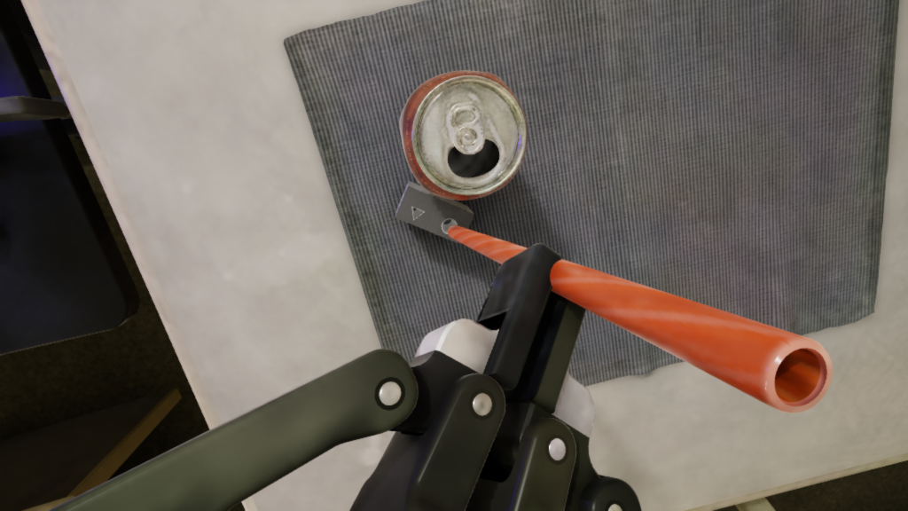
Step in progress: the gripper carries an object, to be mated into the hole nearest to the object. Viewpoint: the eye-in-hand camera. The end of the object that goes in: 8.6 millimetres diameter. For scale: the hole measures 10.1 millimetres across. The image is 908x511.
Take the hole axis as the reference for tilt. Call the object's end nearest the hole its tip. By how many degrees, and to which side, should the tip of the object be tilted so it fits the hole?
4° to the right
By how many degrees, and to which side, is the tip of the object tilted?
4° to the left
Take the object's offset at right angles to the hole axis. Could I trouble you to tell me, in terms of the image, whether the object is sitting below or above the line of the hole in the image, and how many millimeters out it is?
Above, 1 mm
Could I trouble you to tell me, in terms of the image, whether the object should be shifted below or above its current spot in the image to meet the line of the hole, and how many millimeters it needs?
Below, 1 mm
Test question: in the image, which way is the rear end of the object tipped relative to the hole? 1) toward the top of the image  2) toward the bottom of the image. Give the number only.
1
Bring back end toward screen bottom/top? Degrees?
Toward screen bottom, 8°
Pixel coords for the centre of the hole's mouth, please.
[449, 226]
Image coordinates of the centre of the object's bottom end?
[454, 231]
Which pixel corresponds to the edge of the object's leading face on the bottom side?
[454, 238]
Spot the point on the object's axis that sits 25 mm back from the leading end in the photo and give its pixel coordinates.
[461, 234]
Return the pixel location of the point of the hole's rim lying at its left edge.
[442, 226]
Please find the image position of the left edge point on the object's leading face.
[447, 231]
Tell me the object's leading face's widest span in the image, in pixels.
14
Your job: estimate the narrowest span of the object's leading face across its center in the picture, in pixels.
13
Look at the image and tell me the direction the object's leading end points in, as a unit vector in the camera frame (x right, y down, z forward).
[-0.16, -0.12, 0.98]
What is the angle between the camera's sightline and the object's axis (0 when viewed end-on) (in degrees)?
10
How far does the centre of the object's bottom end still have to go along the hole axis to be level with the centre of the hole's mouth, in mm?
Can't tell exactly when looking along the axis: probably 6 to 37 mm. A side view would help.
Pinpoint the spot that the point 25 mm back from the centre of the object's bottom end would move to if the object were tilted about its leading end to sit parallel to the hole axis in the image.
[458, 240]
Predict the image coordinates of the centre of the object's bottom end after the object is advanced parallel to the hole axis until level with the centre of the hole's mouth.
[450, 224]
